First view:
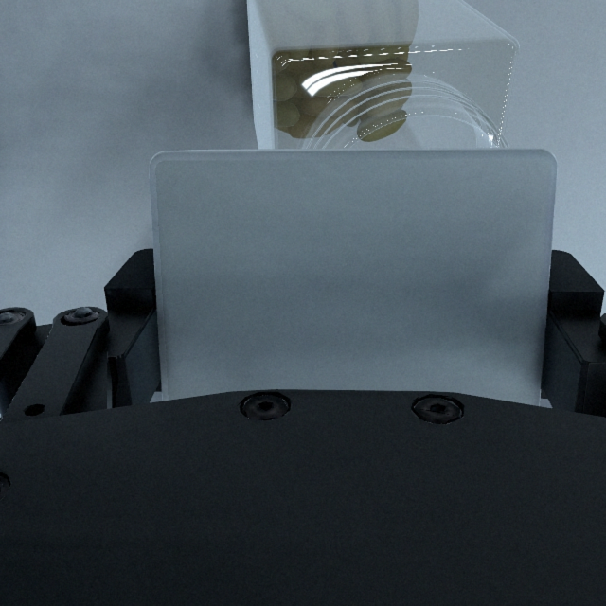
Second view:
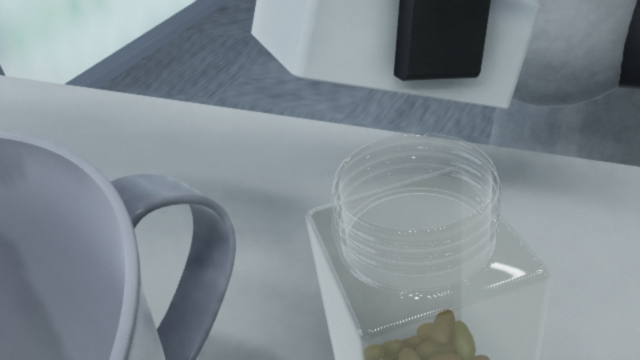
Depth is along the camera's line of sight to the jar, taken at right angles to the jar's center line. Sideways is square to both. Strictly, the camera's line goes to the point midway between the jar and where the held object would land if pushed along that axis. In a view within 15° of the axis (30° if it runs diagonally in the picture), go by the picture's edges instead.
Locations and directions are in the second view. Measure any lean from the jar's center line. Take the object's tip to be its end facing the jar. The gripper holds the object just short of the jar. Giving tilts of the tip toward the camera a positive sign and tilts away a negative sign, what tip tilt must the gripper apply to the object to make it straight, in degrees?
-18.6°

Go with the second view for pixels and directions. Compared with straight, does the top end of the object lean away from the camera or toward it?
away

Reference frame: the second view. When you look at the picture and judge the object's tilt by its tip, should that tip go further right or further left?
The tip should go further right.

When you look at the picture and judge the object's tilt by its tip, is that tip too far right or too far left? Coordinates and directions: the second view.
The tip is too far left.

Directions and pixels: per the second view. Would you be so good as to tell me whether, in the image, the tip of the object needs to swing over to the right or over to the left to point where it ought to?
It needs to swing 18.3° over to the right.

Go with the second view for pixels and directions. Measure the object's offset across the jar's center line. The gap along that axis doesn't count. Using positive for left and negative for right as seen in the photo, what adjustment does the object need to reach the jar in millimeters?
-10.0 mm

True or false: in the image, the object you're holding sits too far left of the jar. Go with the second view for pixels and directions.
True

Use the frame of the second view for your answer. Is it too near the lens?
No

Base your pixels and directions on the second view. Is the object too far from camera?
Yes
